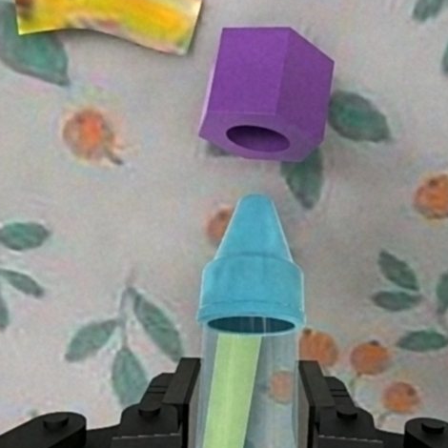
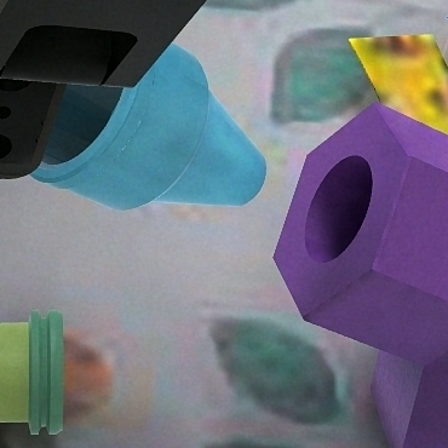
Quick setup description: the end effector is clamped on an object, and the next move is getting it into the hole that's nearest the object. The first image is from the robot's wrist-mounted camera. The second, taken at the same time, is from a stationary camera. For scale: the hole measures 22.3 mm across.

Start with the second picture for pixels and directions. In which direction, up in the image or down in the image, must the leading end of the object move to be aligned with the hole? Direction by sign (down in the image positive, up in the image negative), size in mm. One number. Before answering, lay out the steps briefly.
Leading end at [247, 179], hole at [337, 208]
Gap along the axis ≈ 21.5 mm
Pushed straight in, it lands at [340, 218]
Its miss has a component of 8.1 px down in the image
Scale that way ≈ 5.15 px/mm
Offset = 8.1 / 5.15 = 1.6 mm
=> -1.6
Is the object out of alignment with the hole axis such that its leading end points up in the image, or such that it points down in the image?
down
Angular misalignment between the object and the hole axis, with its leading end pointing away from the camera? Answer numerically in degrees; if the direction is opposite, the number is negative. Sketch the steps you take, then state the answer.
If it were straight, the object would be seen about 64° from end-on
It's seen about 52° from end-on
Its tail end leans 64 - 52 = 12° closer to the camera, so its leading end points farther from the camera
=> 12
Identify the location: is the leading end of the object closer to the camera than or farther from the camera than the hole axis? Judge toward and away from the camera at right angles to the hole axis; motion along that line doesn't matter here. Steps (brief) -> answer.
The second picture: leading end at [247, 179], hole at [337, 208]
The first picture: leading end at [256, 200], hole at [258, 139]
Let g be the gap along the axis, d the offset away from the second picture's camera, and s the offset downward in the second picture
s ≈ 1.6 mm
In the second picture it looks 17.7 mm out along the axis: 0.87 g + 0.48 d = 17.7
In the first picture it looks 2.8 mm across the axis (right is positive): -0.76 d + 0.65 s = 2.8
Solving: g = 21.6 mm, d = -2.3 mm
=> closer
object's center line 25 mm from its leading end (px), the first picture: [253, 271]
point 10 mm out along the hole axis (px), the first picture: [253, 166]
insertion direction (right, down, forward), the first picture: [0.15, -0.96, 0.22]
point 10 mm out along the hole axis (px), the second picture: [295, 191]
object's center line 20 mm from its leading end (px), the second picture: [169, 140]
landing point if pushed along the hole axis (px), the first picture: [266, 140]
